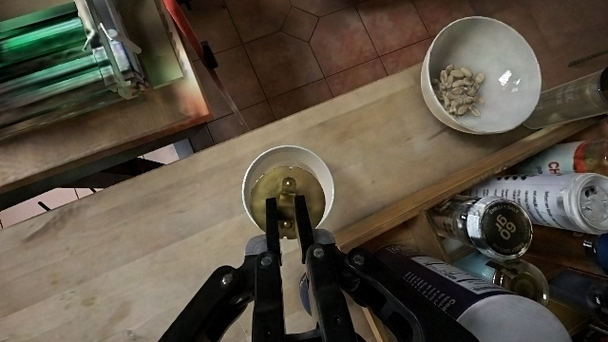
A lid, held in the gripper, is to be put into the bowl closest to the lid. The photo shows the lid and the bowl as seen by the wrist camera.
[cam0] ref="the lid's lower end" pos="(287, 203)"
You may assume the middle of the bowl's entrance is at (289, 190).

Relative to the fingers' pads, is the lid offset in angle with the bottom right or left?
right
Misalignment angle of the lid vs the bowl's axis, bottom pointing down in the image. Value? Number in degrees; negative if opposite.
-12
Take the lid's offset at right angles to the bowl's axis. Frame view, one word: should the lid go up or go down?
up
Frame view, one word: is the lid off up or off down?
down
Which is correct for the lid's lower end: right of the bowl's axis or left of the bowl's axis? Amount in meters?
0.001 m left
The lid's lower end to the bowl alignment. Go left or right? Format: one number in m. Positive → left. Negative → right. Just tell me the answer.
-0.001
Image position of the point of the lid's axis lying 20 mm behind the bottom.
(286, 210)
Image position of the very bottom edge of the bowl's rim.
(288, 235)
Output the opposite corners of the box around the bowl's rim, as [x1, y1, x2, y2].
[244, 147, 332, 235]
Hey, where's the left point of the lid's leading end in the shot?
(249, 202)
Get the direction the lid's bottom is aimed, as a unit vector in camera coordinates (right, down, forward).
[-0.04, -0.11, 0.99]
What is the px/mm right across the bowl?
1.1
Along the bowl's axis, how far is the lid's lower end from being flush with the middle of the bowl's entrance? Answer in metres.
Can't tell exactly from nearly end-on: probably 0.029 to 0.051 m. A side view would settle it.
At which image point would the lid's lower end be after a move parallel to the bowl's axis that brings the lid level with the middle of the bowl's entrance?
(287, 201)
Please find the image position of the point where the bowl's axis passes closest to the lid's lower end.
(289, 189)
